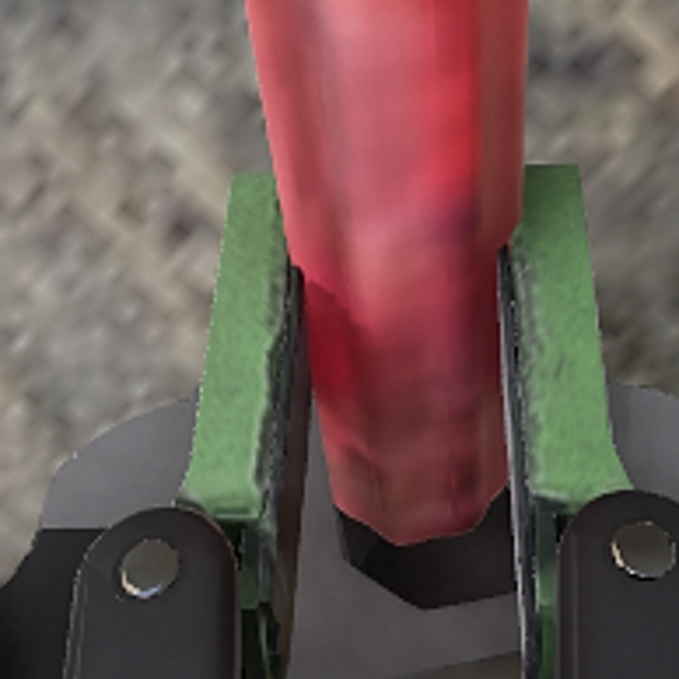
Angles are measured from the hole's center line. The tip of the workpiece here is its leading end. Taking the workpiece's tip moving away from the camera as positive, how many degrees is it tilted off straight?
-2°

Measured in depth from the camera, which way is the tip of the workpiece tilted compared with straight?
Toward the camera

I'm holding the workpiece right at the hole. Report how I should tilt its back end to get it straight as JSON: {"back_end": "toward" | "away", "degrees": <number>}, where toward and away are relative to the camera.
{"back_end": "toward", "degrees": 2}

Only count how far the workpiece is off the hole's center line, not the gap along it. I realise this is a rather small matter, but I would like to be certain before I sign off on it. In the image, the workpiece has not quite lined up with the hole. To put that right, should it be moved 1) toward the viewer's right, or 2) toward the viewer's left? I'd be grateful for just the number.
1

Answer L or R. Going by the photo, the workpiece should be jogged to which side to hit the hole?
R

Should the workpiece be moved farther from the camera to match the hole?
No
